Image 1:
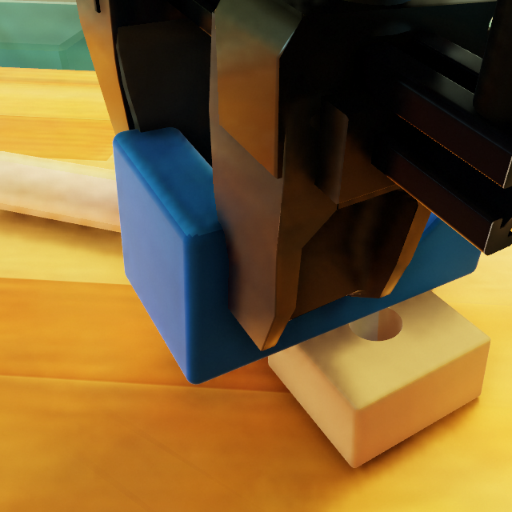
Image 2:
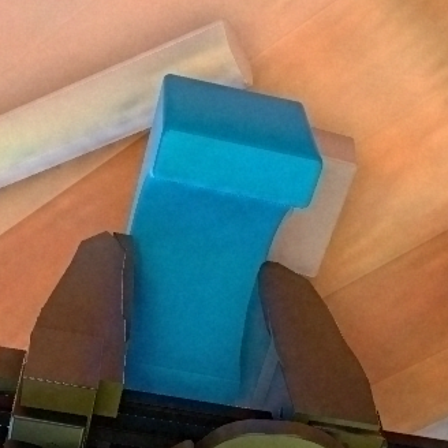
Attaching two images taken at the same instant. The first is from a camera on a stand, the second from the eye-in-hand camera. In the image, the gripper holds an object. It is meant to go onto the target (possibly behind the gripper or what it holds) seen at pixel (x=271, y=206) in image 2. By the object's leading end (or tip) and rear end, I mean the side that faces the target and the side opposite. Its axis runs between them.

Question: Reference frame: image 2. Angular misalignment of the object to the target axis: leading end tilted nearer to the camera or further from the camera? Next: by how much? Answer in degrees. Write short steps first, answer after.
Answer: If it were straight, the object would be seen about 30° from end-on
It's seen about 28° from end-on
Its rear end leans 30 - 28 = 2° nearer to the camera, so its leading end points further from the camera
Answer: Further, 2°
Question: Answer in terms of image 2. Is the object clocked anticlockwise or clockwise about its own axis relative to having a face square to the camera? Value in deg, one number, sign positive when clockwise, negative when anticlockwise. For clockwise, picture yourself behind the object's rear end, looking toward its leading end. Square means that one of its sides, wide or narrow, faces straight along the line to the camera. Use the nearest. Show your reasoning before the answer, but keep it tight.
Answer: Across its leading end, its midline runs from (133, 201) to (263, 227)
Square to the camera, that would run from (132, 218) to (266, 210)
So it's rolled about 17° clockwise
Answer: 17
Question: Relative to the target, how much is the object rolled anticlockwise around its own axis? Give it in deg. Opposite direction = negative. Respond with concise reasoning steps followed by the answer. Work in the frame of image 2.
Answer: Across its leading end, its midline runs from (133, 201) to (263, 227)
Matched to the target, that would run from (133, 202) to (264, 226)
So it's rolled about 1° clockwise
Answer: -1
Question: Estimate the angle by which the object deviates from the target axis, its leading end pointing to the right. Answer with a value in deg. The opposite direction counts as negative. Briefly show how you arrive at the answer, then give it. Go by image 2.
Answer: Leading end at (199, 214)
20 mm back along its center line: (201, 262)
If it were straight, that would be at (189, 263)
The difference has a component of 12.6 px to the right
At about 5.1 px/mm, that's 12.6 / 5.1 = 2.5 mm
Its rear end leans asin(2.5 / 20) = 7° that way, so its leading end points to the left
Answer: -7
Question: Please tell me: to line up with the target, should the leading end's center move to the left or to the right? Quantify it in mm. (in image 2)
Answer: Right, 15.2 mm
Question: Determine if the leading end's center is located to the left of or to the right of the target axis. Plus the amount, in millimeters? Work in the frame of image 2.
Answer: Left, 15.2 mm
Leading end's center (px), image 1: (310, 275)
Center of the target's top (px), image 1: (376, 322)
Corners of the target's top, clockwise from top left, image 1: (261, 309), (390, 256), (495, 335), (357, 412)
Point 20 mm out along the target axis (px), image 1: (381, 227)
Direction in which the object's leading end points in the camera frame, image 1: [-0.13, 0.80, 0.59]
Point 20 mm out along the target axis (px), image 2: (268, 255)
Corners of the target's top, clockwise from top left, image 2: (221, 128), (358, 162), (317, 279), (190, 247)
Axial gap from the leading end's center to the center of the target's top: 3.1 mm
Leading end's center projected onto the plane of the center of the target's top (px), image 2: (200, 207)
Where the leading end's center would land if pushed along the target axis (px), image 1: (310, 288)
